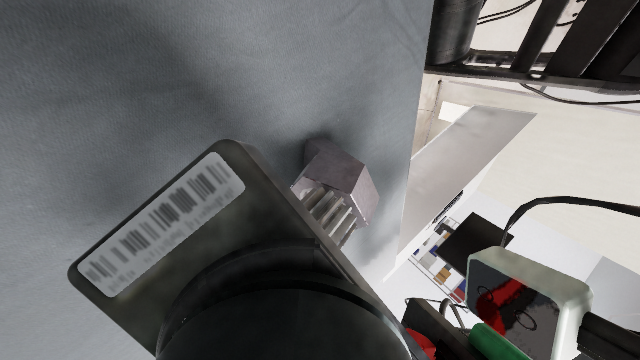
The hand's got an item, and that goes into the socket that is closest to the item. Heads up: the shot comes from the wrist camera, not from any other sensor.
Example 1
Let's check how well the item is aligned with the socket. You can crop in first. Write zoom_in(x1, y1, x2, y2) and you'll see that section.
zoom_in(250, 130, 410, 290)
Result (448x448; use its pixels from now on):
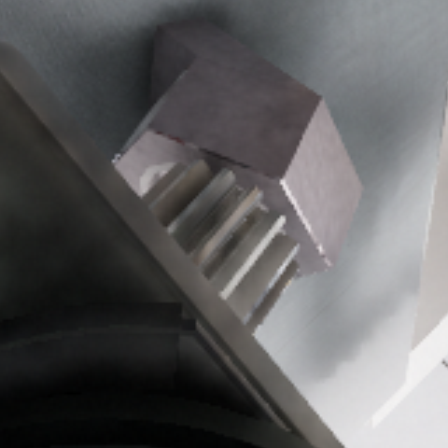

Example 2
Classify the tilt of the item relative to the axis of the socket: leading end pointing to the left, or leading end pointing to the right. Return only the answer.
Right
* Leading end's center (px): [229, 223]
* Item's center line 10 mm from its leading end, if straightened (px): [212, 254]

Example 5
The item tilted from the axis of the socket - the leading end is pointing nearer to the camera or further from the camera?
Further

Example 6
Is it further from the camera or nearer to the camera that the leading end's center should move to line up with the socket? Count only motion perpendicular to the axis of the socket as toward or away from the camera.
Further

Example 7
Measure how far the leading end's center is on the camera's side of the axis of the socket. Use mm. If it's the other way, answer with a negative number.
+18.6
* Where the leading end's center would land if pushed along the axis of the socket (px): [241, 200]
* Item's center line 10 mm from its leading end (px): [206, 249]
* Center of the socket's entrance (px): [210, 218]
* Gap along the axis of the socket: 7.9 mm
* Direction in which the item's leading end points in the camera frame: [0.60, -0.57, 0.56]
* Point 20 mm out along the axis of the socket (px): [179, 274]
